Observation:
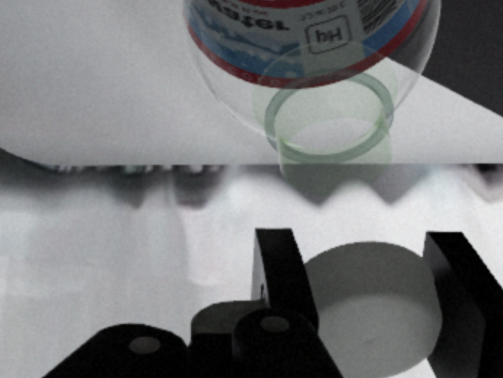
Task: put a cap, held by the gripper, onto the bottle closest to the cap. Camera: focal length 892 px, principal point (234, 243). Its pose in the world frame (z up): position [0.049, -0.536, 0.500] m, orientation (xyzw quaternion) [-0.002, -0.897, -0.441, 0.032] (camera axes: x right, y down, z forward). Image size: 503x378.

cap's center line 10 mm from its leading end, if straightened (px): (367, 338)
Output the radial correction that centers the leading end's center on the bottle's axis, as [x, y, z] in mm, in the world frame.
[0.0, 0.3, 0.0]
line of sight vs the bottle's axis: 46°
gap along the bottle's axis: 45 mm
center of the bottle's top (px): (329, 122)
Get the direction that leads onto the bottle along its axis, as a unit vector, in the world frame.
[0.00, 0.00, -1.00]
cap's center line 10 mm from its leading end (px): (367, 335)
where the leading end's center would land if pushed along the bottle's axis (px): (329, 120)
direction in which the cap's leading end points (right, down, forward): [-0.04, -0.71, 0.70]
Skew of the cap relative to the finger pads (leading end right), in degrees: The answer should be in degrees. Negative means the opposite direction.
0
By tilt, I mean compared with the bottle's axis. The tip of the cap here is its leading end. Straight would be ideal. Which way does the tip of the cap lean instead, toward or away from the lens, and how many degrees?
Away from the lens, 7°
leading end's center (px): (359, 293)
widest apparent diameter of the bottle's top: 131 px
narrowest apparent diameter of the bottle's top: 91 px
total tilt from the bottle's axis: 7°
